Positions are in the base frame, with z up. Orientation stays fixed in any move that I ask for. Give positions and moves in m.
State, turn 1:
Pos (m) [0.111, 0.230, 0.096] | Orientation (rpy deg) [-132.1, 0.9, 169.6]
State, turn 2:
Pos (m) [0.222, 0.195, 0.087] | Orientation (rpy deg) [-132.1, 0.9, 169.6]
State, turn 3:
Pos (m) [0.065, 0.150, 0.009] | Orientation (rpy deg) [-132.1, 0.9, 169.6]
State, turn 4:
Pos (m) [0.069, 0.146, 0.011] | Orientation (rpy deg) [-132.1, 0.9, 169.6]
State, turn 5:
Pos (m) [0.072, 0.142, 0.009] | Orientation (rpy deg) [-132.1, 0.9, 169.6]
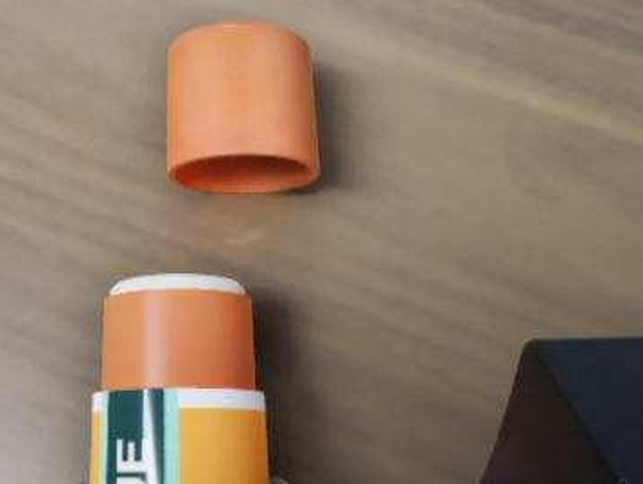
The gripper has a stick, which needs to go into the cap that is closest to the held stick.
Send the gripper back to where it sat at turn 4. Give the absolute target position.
[0.069, 0.146, 0.011]
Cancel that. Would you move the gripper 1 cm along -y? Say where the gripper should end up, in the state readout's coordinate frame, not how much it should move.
[0.072, 0.132, 0.009]
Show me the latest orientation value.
[-132.1, 0.9, 169.6]
